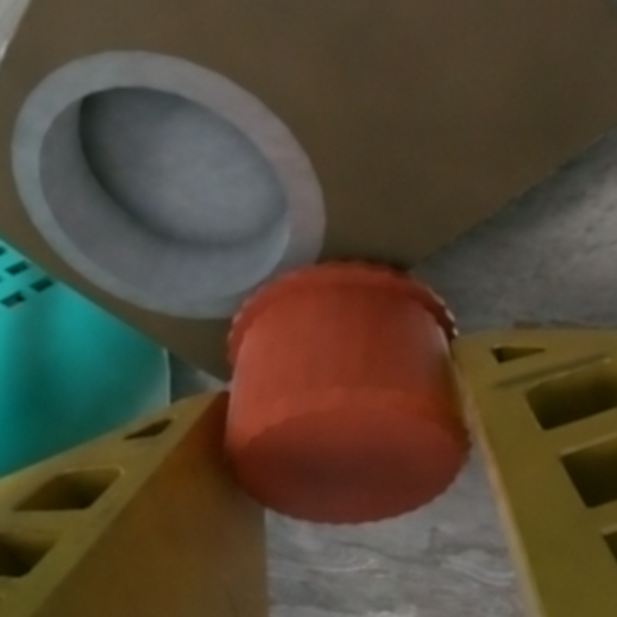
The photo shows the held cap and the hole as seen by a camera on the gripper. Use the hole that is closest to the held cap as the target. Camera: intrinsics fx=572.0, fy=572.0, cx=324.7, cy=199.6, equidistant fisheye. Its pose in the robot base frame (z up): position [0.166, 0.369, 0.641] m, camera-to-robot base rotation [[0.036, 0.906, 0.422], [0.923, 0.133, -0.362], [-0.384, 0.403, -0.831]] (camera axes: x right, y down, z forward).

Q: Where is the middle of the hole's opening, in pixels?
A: [156, 207]

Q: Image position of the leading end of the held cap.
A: [343, 351]

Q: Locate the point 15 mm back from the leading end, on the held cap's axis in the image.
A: [347, 435]

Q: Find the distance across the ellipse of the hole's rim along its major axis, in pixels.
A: 266

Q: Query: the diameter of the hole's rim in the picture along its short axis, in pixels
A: 193

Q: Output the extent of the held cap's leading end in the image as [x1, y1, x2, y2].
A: [228, 260, 455, 420]

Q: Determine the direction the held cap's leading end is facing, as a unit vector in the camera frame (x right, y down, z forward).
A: [-0.01, -0.51, 0.86]

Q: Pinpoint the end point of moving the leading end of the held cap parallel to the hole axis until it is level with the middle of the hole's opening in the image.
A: [345, 328]

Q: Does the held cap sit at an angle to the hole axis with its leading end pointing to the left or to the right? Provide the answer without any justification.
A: Left

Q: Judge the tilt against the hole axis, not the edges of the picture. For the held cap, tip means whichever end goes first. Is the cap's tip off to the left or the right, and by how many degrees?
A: The left, 4.8°

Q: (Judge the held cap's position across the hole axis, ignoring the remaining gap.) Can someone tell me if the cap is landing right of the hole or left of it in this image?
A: It's landing right of it.

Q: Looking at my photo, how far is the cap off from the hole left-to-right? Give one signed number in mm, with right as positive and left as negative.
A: +29.9 mm

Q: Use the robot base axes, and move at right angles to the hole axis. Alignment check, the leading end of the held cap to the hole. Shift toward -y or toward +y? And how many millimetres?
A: 21.6 mm -y

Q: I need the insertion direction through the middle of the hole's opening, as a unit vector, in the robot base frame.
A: [-0.23, -0.26, -0.94]

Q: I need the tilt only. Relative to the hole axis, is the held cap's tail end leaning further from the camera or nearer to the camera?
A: Nearer

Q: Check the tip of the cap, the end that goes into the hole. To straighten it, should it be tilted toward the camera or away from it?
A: Toward the camera

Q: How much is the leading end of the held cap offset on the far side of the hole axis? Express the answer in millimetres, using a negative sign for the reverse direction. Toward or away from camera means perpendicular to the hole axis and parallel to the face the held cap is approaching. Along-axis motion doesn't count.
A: +13.4

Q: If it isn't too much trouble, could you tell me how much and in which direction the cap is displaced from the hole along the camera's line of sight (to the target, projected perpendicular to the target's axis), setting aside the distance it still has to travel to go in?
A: 13.4 mm away from the camera

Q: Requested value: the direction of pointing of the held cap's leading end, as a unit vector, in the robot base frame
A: [-0.10, -0.39, -0.91]
